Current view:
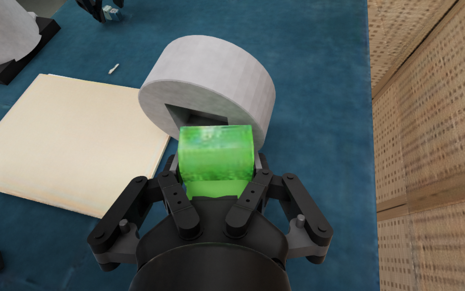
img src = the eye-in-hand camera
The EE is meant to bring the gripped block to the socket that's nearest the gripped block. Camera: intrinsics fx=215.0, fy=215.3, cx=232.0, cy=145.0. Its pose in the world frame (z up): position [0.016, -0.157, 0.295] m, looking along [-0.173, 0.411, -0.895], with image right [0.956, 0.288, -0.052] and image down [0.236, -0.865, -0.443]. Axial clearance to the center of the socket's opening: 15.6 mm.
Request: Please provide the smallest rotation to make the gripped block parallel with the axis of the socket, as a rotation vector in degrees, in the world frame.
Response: [7, 0, -19]
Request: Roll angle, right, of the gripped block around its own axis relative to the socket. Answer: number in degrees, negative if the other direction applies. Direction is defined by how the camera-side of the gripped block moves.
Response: 3
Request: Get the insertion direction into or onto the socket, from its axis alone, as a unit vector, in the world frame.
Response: [0.00, 1.00, 0.00]
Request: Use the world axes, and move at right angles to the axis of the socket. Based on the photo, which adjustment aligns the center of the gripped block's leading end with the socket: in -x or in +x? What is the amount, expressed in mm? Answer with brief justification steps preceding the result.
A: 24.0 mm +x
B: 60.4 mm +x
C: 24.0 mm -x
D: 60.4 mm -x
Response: Move right ≈ -22.0 mm, along [0.95, 0.00, -0.31]
Move away from the camera ≈ 10.0 mm, along [-0.31, 0.00, -0.95]
x: -22.0 × 0.95 + 10.0 × -0.31 = -24.0 mm
Answer: C
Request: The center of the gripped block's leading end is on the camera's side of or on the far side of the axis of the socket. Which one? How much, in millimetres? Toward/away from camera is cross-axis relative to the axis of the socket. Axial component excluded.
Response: Hard to tell from this view: somewhere between 17.0 mm to the camera's side and 6.0 mm to the camera's side. I'd look again from closer, or from another side.
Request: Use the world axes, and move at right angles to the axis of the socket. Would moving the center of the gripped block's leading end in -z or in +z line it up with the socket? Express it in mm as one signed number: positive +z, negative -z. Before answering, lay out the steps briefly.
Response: Move right ≈ -22.0 mm, along [0.95, 0.00, -0.31]
Move away from the camera ≈ 10.0 mm, along [-0.31, 0.00, -0.95]
z: -22.0 × -0.31 + 10.0 × -0.95 = -2.7 mm
Answer: -2.7
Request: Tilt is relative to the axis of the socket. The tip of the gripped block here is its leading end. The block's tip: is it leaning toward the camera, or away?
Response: away
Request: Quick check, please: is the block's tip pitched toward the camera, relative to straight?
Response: No
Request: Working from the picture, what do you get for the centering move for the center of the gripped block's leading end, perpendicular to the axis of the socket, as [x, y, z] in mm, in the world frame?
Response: [-24.0, 0.0, -2.6]
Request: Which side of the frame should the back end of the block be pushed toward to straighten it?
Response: Left
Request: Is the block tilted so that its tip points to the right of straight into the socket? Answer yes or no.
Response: no
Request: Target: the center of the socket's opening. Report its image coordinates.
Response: [201, 127]
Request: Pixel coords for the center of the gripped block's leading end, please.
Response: [217, 144]
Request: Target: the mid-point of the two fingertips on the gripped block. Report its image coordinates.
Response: [217, 157]
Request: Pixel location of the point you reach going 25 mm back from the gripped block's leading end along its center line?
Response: [217, 166]
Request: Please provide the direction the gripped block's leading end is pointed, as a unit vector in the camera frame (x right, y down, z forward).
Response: [-0.04, -0.84, 0.55]
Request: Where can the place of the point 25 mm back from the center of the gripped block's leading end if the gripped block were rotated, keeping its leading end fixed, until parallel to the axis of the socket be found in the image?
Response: [209, 167]
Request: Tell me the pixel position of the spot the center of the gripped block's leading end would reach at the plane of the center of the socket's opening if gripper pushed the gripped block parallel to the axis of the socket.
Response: [222, 131]
